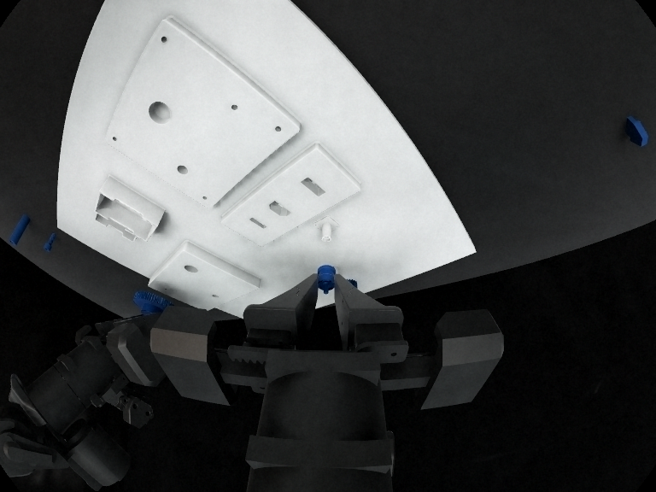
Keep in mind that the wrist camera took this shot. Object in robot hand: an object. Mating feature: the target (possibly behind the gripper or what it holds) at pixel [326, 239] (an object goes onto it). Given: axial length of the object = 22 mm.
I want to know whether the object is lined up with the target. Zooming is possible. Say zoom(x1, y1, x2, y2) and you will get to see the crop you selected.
zoom(290, 220, 390, 320)
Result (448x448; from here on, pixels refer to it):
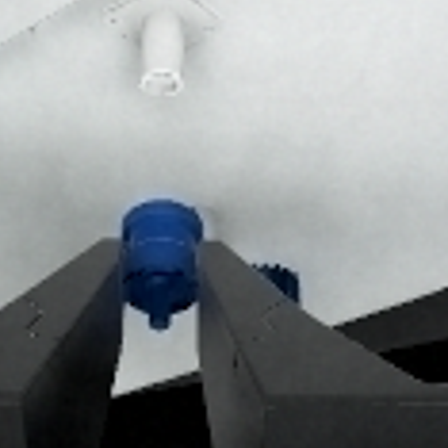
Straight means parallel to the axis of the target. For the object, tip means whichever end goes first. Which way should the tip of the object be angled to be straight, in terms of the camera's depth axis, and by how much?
Toward the camera, 13°
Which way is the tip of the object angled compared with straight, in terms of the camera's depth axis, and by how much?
Away from the camera, 13°
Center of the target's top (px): [161, 84]
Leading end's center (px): [162, 226]
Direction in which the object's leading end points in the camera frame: [0.02, -0.67, 0.74]
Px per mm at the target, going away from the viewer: 3.1
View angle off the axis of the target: 53 deg
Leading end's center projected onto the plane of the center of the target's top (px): [165, 85]
